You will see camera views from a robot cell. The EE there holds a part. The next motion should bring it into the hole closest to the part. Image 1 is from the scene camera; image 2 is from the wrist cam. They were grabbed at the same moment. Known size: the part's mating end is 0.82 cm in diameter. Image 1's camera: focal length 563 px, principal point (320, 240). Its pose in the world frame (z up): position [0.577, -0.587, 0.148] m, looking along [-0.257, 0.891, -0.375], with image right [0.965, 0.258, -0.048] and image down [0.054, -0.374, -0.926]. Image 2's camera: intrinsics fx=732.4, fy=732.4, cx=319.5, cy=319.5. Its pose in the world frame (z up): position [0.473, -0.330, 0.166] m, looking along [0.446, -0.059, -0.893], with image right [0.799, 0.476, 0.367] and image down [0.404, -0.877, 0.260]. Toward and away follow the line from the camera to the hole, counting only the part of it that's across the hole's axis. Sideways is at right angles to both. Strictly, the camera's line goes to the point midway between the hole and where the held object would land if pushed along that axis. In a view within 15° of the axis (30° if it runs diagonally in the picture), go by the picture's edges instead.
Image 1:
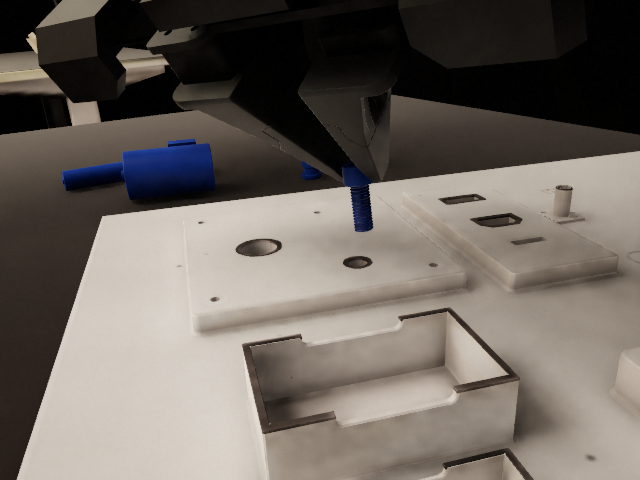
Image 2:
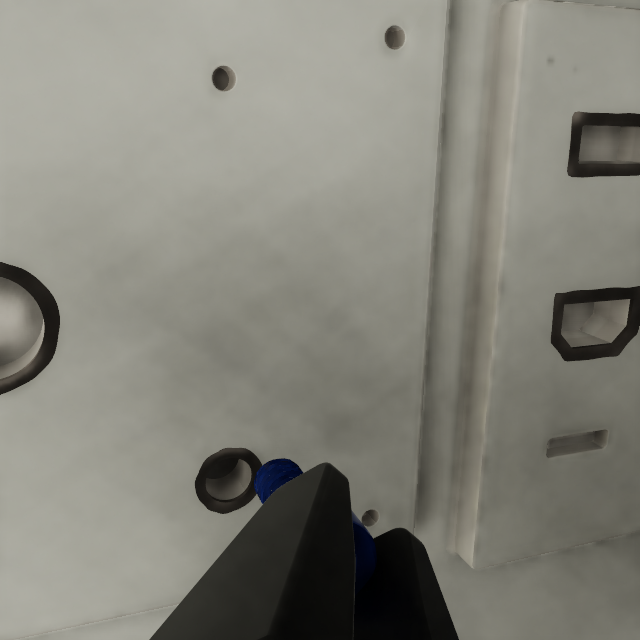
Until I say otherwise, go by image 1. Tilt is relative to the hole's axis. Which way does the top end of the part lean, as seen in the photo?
Left

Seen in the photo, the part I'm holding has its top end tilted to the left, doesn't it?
Yes
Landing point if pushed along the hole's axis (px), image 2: (256, 448)

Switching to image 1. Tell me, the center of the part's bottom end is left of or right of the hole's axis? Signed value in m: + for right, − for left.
0.0031
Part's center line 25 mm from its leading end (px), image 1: (357, 172)

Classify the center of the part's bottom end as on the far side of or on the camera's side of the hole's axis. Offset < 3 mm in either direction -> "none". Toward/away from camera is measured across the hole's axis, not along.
Far side

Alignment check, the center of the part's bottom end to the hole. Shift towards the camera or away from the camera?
Towards
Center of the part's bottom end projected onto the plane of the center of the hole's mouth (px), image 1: (364, 255)

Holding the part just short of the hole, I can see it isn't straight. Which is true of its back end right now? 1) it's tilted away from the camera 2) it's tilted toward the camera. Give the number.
1

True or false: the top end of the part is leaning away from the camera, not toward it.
True
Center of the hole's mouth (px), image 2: (229, 480)
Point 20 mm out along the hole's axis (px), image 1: (356, 218)
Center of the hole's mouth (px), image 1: (357, 262)
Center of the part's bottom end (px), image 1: (364, 228)
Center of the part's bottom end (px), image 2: (277, 479)
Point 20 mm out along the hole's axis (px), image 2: (262, 538)

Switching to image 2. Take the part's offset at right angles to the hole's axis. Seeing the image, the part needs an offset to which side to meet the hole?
The left
